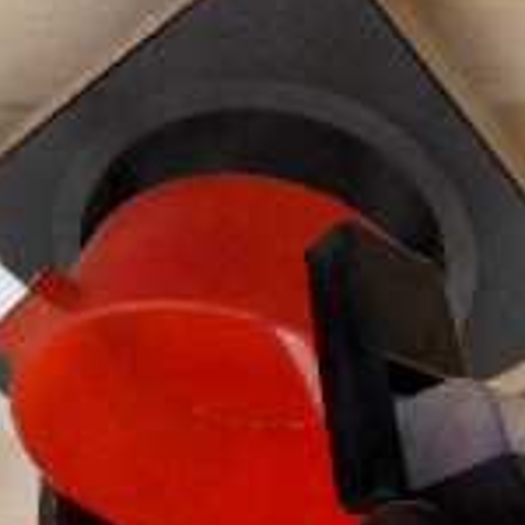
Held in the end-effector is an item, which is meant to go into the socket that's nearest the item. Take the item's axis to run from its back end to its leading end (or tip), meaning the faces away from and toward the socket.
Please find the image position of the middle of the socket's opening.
[258, 277]
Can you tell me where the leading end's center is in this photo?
[250, 314]
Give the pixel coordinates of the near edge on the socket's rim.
[294, 113]
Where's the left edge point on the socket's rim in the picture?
[79, 234]
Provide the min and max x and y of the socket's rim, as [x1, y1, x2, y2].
[79, 109, 446, 407]
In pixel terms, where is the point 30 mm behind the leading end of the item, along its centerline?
[217, 446]
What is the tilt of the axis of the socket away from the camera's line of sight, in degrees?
37.3 deg
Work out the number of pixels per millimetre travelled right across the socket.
5.7
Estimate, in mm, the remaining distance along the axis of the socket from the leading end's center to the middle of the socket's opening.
5.3 mm
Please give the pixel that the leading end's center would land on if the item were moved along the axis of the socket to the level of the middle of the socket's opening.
[254, 296]
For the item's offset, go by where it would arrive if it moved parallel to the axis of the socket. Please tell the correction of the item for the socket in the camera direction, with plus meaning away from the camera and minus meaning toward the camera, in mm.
-4.3 mm
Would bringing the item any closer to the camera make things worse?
No
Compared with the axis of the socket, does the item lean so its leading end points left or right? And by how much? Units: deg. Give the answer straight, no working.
Right, 1.1 deg
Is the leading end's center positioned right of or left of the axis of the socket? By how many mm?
0.0 mm
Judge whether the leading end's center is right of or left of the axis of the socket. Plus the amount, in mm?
0.0 mm
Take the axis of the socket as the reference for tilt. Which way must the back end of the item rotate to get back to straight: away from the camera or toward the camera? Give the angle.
Toward the camera, 2.8°
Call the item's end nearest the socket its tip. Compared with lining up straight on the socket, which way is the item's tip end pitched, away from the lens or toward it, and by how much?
Toward the lens, 2.8°
